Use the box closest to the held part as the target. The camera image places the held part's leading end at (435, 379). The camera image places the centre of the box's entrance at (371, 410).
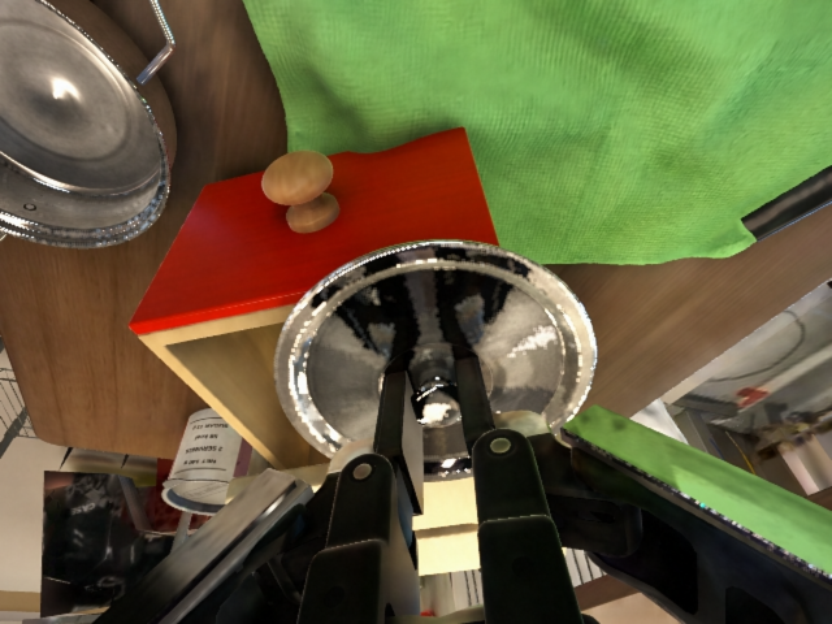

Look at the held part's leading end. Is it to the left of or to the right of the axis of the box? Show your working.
Leading end at (435, 379), box at (371, 410)
Gap along the axis ≈ 11.5 mm
Pushed straight in, it lands at (432, 350)
Its miss has a component of 62.6 px to the right
Scale that way ≈ 2.75 px/mm
Offset = 62.6 / 2.75 = 22.8 mm
Answer: right
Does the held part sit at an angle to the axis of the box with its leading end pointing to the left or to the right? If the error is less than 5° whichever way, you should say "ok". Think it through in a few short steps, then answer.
Leading end at (435, 379)
10 mm back along its center line: (437, 402)
If it were straight, that would be at (437, 406)
The difference has a component of 0.3 px to the left
At about 3.33 px/mm, that's 0.3 / 3.33 = 0.1 mm
Its tail end leans asin(0.1 / 10) = 1° that way, so its leading end points to the right
Answer: ok
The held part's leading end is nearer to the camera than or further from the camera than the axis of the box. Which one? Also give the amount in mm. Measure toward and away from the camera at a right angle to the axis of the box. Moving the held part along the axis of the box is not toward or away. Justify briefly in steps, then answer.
Leading end at (435, 379), box at (371, 410)
Gap along the axis ≈ 11.5 mm
Pushed straight in, it lands at (432, 350)
Its miss has a component of 57.4 px nearer to the camera
Scale that way ≈ 1.58 px/mm
Offset = 57.4 / 1.58 = 36.3 mm
Answer: nearer, 36.3 mm
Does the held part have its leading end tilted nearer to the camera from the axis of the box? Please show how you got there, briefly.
Leading end at (435, 379)
10 mm back along its center line: (437, 402)
If it were straight, that would be at (437, 406)
The difference has a component of 3.7 px nearer to the camera
At about 1.8 px/mm, that's 3.7 / 1.8 = 2.1 mm
Its tail end leans asin(2.1 / 10) = 12° that way, so its leading end points further from the camera
Answer: no
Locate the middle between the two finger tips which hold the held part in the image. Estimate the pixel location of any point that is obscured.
(437, 392)
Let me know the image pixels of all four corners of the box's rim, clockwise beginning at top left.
(162, 345), (486, 282), (511, 454), (304, 484)
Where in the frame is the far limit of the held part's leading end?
(432, 463)
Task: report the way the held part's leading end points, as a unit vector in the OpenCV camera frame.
[-0.04, -0.57, 0.82]
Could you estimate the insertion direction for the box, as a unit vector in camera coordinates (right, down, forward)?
[-0.05, -0.72, 0.69]
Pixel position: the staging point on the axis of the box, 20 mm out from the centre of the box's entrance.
(370, 459)
